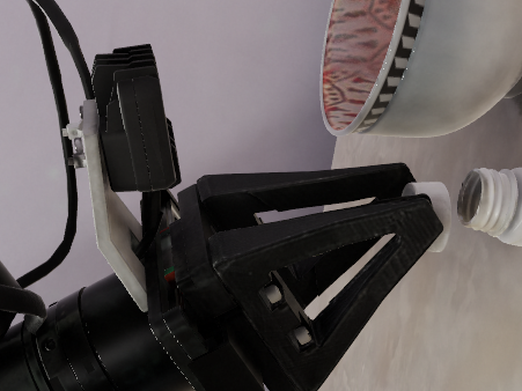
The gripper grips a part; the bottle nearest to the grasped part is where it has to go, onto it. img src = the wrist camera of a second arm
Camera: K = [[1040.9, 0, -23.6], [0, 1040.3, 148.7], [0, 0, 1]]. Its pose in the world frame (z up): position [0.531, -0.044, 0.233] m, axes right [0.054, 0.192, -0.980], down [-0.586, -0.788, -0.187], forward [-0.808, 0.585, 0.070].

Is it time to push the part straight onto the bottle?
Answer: No. Swing the part's tail end 9° toward the top of the picture and 3° toward the viewer, pivoting on its leading end. Move the part 9.3 mm toward the top of the picture. Then push it straight on.
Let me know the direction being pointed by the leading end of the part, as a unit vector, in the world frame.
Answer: [0.13, 0.10, -0.99]
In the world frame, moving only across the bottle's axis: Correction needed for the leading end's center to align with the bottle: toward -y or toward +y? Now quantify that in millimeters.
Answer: +y, 7.8 mm
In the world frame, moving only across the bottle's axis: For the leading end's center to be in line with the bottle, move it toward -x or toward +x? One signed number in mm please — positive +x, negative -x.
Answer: 5.1
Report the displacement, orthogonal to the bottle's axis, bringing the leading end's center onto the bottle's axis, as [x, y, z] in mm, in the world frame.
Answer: [5.1, 7.8, 0.0]
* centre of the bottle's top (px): (469, 197)
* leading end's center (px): (439, 217)
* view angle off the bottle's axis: 69°
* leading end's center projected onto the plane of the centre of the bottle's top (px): (465, 221)
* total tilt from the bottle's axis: 9°
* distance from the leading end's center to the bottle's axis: 9.3 mm
